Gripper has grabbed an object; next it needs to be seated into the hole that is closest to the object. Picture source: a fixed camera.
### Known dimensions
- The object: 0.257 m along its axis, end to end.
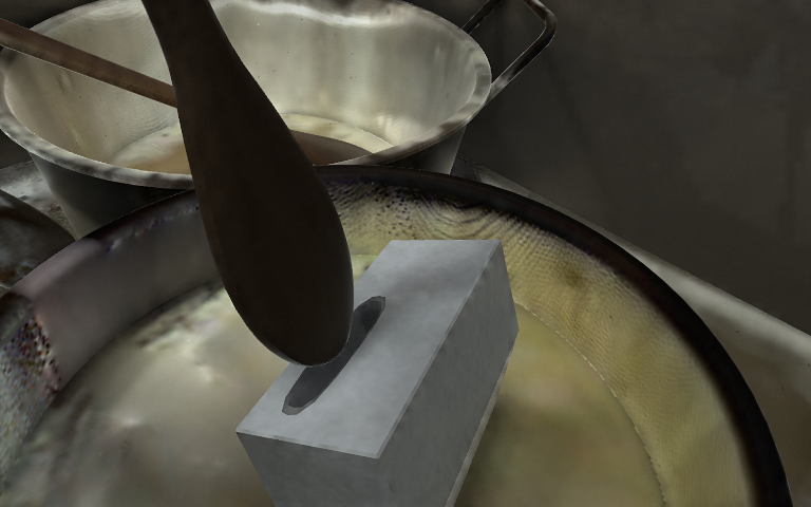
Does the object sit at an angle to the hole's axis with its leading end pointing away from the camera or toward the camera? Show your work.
If it were straight, the object would be seen about 56° from end-on
It's seen about 60° from end-on
Its back end leans 60 - 56 = 4° away from the camera, so its leading end points toward the camera
Final answer: Toward
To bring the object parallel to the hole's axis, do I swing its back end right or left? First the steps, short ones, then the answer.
Leading end at [335, 352]
50 mm back along its center line: [246, 163]
If it were straight, that would be at [260, 161]
The difference has a component of 13.9 px left
At about 4.96 px/mm, that's 13.9 / 4.96 = 2.8 mm
Its back end leans asin(2.8 / 50) = 3° that way, so its leading end points right
Final answer: Right
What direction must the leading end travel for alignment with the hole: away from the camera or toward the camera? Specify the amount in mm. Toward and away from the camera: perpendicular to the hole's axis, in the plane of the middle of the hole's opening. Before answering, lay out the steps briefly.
Leading end at [335, 352], hole at [339, 348]
Gap along the axis ≈ 0.2 mm
Pushed straight in, it lands at [335, 352]
Its miss has a component of 2.4 px toward the camera
Scale that way ≈ 2.34 px/mm
Offset = 2.4 / 2.34 = 1.0 mm
Final answer: Away, 1.0 mm
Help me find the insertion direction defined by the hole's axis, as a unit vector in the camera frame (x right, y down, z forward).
[0.25, 0.85, 0.47]
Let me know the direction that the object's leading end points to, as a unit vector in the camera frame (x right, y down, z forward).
[0.32, 0.85, 0.41]
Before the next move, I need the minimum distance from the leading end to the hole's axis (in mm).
1.6 mm
